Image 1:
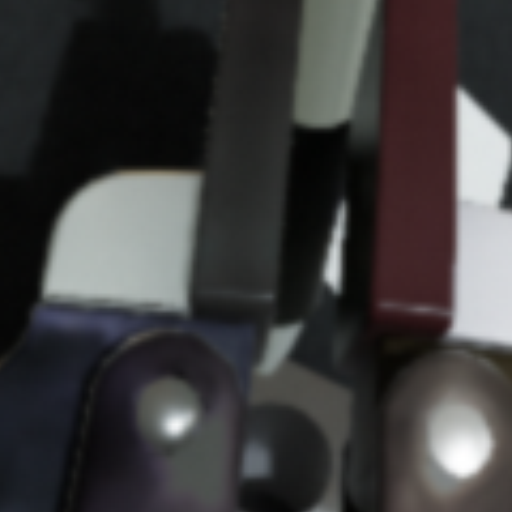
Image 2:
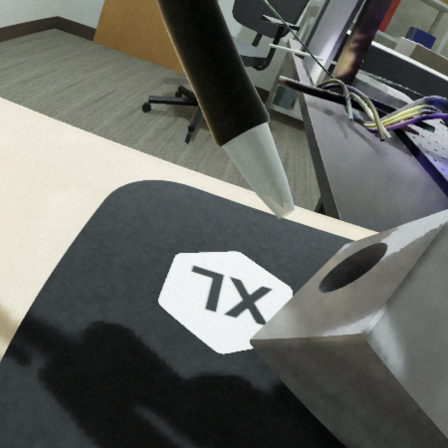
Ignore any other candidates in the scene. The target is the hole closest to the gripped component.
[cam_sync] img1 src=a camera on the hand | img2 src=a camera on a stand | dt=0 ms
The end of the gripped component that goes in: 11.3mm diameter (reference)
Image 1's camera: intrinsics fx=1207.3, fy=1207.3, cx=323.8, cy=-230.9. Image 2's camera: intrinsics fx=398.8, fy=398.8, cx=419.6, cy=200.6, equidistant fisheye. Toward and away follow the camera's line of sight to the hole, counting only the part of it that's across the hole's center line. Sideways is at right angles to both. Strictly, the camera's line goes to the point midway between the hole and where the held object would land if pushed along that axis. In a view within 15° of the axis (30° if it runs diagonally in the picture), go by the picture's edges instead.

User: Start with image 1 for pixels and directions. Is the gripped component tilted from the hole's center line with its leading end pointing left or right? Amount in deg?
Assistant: 0°
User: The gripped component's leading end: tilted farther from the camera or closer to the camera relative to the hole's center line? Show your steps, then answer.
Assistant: If it were straight, the gripped component would be seen about 34° from end-on
It's seen about 29° from end-on
Its tail end leans 34 - 29 = 5° closer to the camera, so its leading end points farther from the camera
Answer: Farther
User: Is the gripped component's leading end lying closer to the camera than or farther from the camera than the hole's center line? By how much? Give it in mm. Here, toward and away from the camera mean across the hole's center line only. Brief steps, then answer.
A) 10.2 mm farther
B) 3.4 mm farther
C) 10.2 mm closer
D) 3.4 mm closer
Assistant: Image 1: leading end at (264, 360), hole at (273, 460)
Image 2: leading end at (286, 214), hole at (352, 266)
Let g be the gap along the axis, d the offset away from image 1's camera, and s the offset to the right in image 1
s ≈ -3.9 mm
In image 1 it looks 11.1 mm out along the axis: 0.51 g + 0.86 d + 0.02 s = 11.1
In image 2 it looks 15.2 mm out along the axis: 0.96 g + 0.16 d + 0.23 s = 15.2
Solving: g = 16.2 mm, d = 3.4 mm
Answer: B
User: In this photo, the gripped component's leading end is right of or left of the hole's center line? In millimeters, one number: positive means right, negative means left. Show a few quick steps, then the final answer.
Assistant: Leading end at (264, 360), hole at (273, 460)
Gap along the axis ≈ 16.2 mm
Pushed straight in, it lands at (250, 431)
Its miss has a component of 27.9 px left
Scale that way ≈ 7.13 px/mm
Offset = 27.9 / 7.13 = 3.9 mm
Answer: -3.9
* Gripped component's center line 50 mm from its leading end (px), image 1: (308, 122)
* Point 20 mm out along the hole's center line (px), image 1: (292, 372)
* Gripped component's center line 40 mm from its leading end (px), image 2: (197, 29)
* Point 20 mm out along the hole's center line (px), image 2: (297, 183)
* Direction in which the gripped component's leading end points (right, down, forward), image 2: [0.42, 0.87, 0.26]
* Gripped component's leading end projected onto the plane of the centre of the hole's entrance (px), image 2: (333, 282)
